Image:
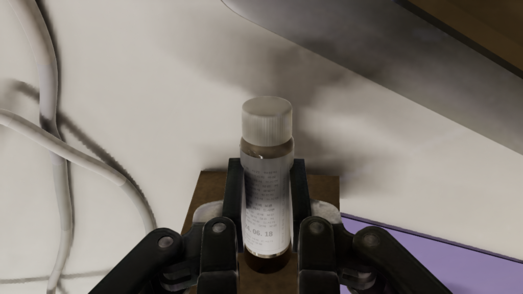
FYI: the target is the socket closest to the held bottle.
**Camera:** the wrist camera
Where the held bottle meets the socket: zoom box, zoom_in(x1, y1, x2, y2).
zoom_in(120, 34, 380, 294)
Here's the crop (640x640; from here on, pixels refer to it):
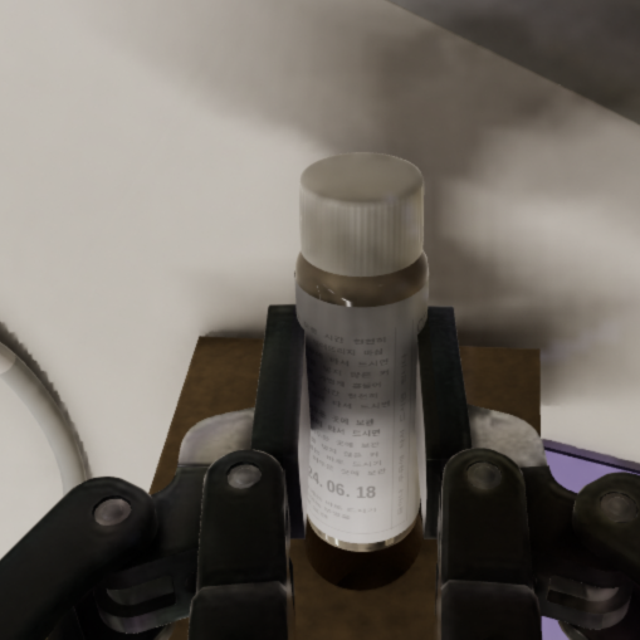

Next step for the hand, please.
Tilt the held bottle's back end 7.5° to the left and 14.1° toward the viewer, pivoting on its leading end. Shift the held bottle 0.7 mm to the left and 1.8 mm toward the viewer. Then slide it straight in.
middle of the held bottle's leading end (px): (362, 513)
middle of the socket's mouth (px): (362, 533)
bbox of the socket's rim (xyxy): [303, 481, 422, 590]
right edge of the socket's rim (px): (421, 521)
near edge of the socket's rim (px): (373, 589)
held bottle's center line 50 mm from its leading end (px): (361, 314)
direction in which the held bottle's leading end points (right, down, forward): [0.01, 0.86, 0.51]
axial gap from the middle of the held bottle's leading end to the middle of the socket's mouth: 5.0 mm
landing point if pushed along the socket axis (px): (364, 525)
